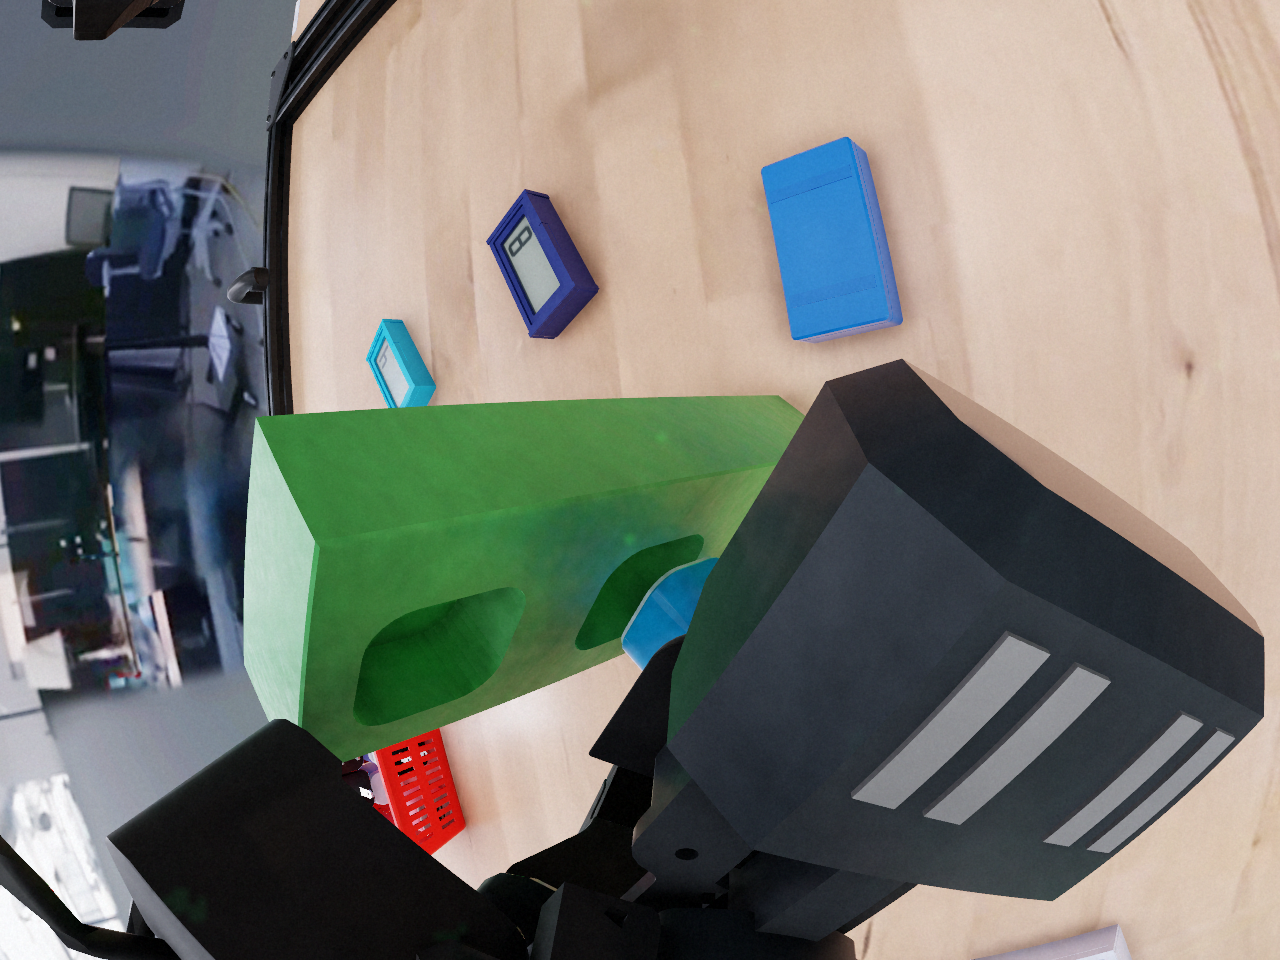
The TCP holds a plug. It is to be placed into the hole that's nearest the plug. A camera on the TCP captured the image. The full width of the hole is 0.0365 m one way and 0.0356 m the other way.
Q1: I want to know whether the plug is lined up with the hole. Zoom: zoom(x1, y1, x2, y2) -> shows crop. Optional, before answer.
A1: zoom(440, 480, 730, 770)
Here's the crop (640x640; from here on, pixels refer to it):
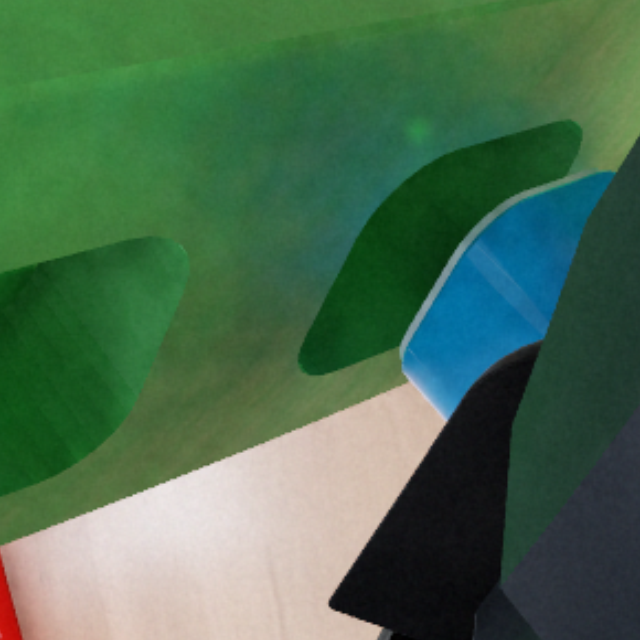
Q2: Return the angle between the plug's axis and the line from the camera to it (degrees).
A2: 71
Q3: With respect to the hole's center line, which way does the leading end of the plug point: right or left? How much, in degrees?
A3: 1° left
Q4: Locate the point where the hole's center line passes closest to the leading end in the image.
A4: [451, 257]
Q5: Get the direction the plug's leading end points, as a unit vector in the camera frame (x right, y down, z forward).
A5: [-0.66, -0.60, 0.46]
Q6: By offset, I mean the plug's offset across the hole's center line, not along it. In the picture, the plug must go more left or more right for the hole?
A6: More left
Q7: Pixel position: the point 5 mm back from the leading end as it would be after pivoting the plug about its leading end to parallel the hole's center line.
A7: [525, 288]
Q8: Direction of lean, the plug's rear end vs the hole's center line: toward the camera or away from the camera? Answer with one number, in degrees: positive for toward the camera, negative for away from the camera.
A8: -1
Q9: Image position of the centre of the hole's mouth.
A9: [444, 250]
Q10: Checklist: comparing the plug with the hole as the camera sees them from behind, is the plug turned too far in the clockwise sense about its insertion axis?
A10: Yes
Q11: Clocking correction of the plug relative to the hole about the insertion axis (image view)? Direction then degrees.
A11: CCW 2 deg
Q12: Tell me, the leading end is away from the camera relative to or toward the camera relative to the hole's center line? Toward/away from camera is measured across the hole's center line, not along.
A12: away
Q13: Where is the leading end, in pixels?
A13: [498, 260]
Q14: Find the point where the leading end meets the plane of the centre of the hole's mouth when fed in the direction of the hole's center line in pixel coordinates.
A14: [492, 253]
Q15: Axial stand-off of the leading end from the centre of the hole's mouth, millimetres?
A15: 1.3 mm
